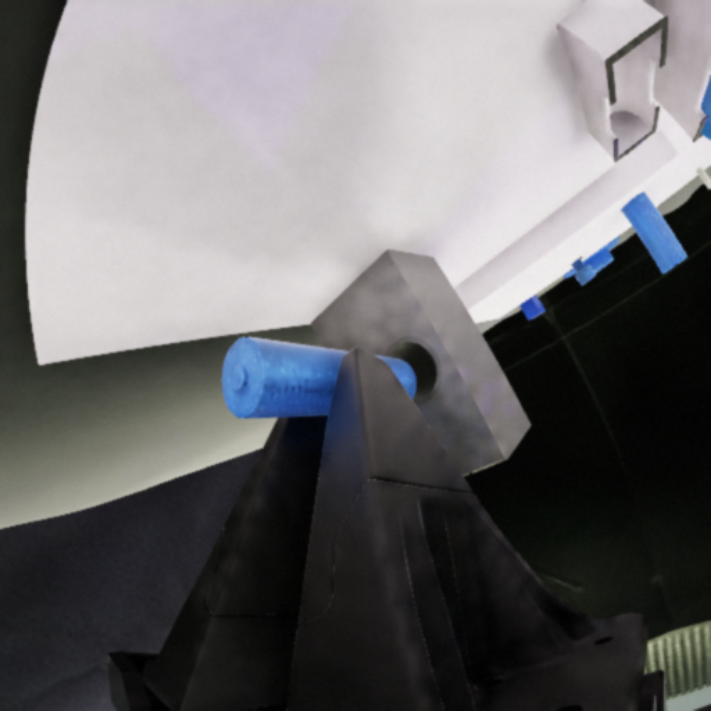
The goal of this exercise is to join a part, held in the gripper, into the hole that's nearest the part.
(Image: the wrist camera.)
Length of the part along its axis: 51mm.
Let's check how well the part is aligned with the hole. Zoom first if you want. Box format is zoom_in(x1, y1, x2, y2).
zoom_in(230, 230, 510, 510)
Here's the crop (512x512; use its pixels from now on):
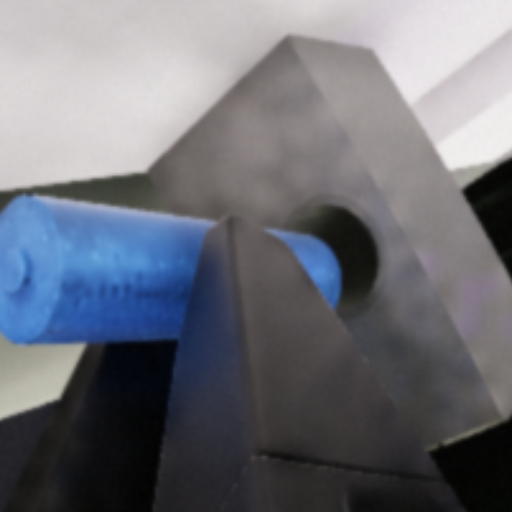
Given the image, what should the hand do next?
Tilt the part's tail end 12° toward the bottom of the picture and 5° away from the viewer, pivoting on its leading end. Move the part 2.0 mm toward the top of the picture and 4.1 mm toward the viewer. Then slide it straight in.
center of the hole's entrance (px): (330, 258)
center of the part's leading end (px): (302, 282)
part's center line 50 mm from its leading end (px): (16, 270)
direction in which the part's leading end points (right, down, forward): [0.63, 0.09, 0.77]
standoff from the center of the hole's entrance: 3.4 mm
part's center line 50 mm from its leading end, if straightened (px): (20, 385)
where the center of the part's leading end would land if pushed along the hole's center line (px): (314, 278)
